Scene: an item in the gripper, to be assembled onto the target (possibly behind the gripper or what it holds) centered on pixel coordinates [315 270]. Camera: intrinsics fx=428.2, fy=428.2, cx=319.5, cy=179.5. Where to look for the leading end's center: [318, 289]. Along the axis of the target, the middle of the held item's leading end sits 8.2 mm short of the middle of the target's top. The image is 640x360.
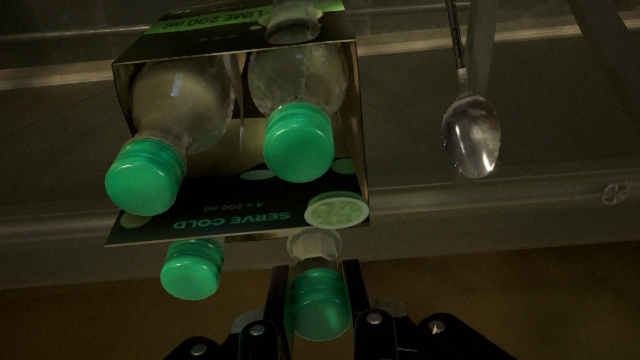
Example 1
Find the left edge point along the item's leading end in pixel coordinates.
[289, 291]
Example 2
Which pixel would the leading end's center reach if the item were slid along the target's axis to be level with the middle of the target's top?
[318, 275]
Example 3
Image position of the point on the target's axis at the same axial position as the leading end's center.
[316, 284]
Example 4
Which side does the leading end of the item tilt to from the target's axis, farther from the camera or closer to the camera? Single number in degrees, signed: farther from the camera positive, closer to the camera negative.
6
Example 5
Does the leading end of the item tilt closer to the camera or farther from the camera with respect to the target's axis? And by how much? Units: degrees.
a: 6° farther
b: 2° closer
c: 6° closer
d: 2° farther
a
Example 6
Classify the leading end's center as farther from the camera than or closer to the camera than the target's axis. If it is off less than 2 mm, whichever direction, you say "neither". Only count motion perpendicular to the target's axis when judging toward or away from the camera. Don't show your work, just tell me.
Farther
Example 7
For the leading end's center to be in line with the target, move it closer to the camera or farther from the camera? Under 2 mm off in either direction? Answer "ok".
Closer
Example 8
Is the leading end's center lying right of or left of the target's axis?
Right
